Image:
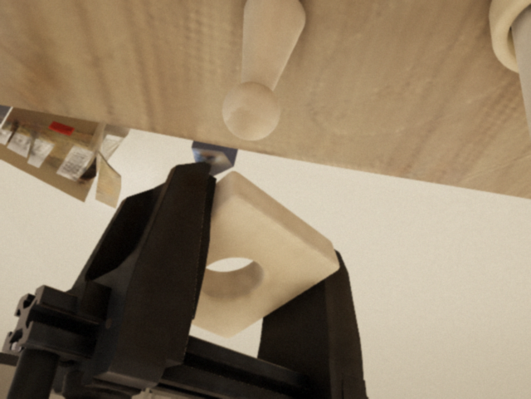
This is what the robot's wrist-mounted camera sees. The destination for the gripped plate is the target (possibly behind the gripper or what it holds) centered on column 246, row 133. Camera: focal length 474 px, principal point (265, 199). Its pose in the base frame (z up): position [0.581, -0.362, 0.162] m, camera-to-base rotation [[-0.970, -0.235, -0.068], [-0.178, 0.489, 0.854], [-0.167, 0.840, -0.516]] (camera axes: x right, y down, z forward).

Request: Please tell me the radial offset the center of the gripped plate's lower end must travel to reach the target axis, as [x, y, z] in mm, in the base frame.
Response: [3.1, 1.6, 0.0]

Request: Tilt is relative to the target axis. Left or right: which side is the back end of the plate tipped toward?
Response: Right

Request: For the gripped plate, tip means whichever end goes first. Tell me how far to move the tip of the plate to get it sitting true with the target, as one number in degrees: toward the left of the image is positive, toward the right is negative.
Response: -15.8°

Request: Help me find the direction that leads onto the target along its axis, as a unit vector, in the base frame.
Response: [0.00, 0.00, -1.00]

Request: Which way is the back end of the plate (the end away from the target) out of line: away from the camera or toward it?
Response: Toward it

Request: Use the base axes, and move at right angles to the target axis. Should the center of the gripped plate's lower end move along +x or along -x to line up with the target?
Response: +x

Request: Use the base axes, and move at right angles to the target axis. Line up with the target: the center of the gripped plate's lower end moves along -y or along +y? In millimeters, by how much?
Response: +y, 1.6 mm

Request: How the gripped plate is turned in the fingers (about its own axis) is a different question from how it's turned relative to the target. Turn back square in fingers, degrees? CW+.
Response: -2.4°

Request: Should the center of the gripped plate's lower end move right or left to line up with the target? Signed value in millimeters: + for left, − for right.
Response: +3.1

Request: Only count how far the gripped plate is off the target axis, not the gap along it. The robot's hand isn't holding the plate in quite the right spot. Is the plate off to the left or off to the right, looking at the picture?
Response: It's off to the right.

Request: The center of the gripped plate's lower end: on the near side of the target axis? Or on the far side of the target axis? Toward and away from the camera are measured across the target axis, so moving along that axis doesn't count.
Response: Near side

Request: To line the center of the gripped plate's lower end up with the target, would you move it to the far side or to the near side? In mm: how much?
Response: Far side, 1.5 mm

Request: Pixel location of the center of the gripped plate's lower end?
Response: (228, 251)

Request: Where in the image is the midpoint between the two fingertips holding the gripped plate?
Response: (246, 224)

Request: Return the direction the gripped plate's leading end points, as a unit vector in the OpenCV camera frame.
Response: [-0.16, -0.69, 0.71]

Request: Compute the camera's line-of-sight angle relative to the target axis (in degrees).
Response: 51.7°

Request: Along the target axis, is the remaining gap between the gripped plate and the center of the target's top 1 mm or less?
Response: No

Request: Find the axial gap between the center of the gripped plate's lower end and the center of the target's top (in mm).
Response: 44.2 mm

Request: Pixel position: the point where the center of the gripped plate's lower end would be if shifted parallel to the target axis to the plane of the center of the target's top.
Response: (255, 132)

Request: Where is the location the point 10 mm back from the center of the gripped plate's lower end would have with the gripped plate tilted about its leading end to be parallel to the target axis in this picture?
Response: (220, 284)
